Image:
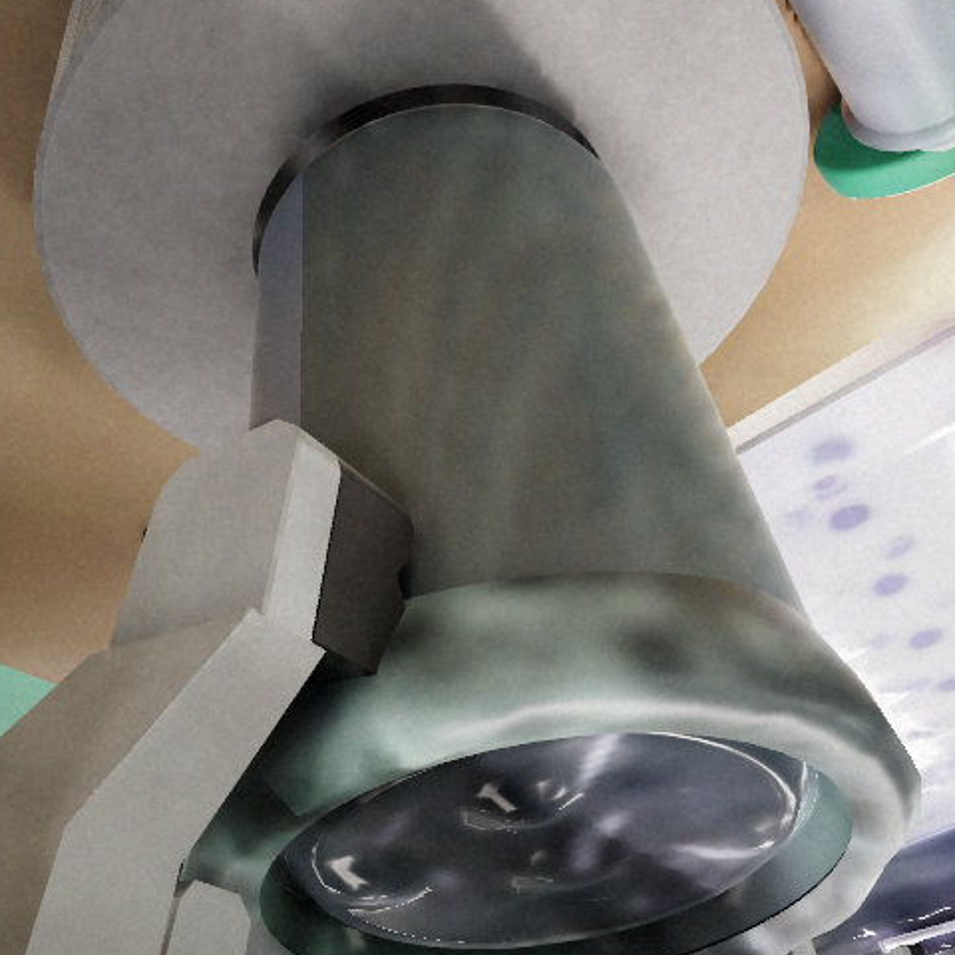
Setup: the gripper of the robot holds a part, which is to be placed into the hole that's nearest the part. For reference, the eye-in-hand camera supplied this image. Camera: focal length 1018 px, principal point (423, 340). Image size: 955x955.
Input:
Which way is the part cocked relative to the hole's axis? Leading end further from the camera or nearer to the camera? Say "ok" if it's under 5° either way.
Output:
ok
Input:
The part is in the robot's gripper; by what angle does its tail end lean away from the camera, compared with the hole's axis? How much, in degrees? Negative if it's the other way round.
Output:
-3
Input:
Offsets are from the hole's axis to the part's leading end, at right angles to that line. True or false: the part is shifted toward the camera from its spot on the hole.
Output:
True
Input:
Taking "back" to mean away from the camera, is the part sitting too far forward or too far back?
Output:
too far forward
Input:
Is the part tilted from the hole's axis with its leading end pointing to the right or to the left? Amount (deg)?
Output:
Right, 3°
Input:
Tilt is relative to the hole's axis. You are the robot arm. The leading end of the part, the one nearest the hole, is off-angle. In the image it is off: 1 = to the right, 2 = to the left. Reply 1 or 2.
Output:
1
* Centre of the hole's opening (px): (436, 248)
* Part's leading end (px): (445, 263)
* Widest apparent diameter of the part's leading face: 362 px
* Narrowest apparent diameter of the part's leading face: 291 px
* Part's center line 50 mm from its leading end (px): (488, 500)
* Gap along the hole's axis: 6 mm
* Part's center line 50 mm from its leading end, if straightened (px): (509, 510)
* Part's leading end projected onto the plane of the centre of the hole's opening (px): (439, 240)
